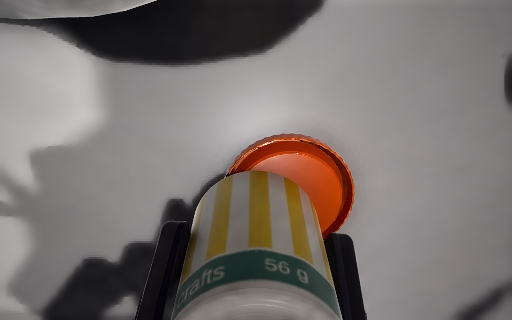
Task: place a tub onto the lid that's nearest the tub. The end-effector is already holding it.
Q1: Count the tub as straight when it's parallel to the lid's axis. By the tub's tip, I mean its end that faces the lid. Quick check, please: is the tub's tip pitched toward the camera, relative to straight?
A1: No
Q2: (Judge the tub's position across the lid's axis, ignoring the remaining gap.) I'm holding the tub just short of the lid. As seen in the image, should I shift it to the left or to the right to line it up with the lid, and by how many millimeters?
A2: To the right, 13 mm
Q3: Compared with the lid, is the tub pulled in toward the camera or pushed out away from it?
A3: Pushed out
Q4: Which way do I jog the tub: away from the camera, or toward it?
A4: toward
